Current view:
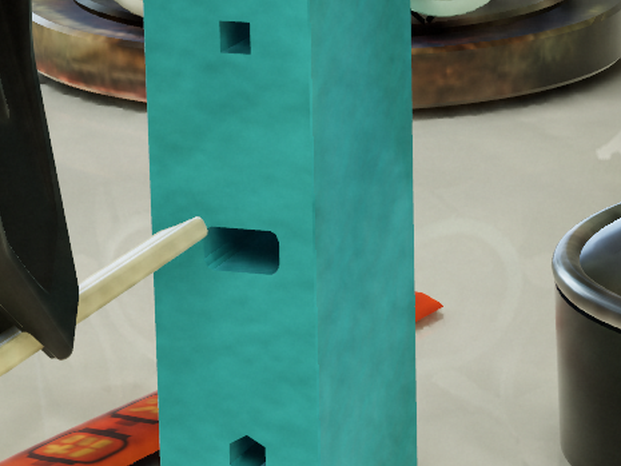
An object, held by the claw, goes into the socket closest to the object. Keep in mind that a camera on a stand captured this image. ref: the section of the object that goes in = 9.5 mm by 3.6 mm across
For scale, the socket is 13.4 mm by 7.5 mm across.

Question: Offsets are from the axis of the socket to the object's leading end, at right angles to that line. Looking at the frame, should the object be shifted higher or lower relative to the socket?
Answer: Lower

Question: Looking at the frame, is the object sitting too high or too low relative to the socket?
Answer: Too high

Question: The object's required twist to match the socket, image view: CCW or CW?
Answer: CW

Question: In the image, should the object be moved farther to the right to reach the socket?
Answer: Yes

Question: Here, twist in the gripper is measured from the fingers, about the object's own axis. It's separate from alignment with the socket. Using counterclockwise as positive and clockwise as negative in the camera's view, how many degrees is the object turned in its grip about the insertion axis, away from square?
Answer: +9°
